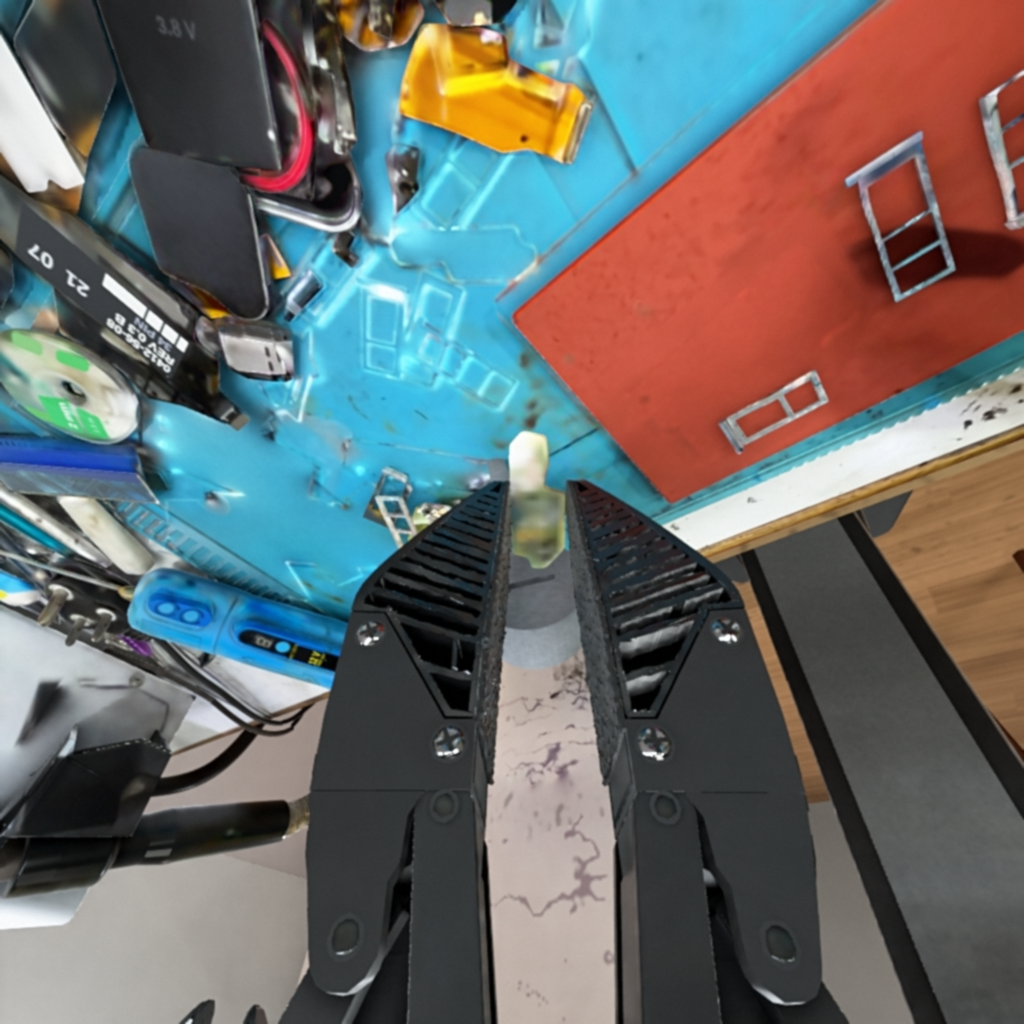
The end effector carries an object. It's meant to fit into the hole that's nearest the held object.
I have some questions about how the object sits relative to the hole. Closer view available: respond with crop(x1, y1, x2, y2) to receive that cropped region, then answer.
crop(430, 390, 660, 620)
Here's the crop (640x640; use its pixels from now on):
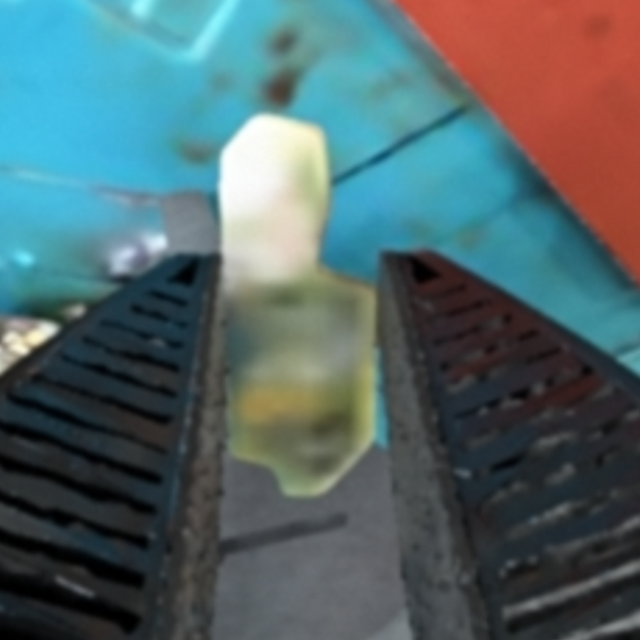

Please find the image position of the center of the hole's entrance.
[276, 534]

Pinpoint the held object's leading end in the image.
[310, 494]

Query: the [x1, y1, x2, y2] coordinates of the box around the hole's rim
[205, 512, 347, 557]

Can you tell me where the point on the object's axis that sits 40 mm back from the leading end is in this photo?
[259, 169]

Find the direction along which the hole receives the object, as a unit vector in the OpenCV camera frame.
[0.14, 0.74, 0.66]

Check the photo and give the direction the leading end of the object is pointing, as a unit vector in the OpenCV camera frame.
[0.15, 0.80, 0.58]

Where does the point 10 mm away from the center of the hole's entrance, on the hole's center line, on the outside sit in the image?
[266, 473]

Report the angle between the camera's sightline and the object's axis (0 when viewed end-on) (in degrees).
48°

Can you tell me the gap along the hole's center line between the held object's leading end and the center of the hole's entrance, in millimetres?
6 mm

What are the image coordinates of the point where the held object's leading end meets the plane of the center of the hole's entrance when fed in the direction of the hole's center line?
[316, 529]

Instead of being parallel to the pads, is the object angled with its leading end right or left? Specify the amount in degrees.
right, 7°

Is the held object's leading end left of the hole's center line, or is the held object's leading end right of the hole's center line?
right

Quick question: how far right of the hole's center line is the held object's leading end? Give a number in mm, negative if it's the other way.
4

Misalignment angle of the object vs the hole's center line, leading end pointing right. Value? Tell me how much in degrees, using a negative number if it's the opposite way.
1

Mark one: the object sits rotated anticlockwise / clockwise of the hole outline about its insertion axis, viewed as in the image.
clockwise

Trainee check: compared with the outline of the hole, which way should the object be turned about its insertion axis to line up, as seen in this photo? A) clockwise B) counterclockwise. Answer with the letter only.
B

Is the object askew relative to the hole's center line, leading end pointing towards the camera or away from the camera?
towards

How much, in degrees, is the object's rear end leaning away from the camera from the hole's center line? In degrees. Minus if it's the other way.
6

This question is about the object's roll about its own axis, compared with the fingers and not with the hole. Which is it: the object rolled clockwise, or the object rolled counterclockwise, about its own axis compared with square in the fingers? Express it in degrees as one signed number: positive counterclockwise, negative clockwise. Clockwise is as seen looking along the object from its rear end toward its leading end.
3
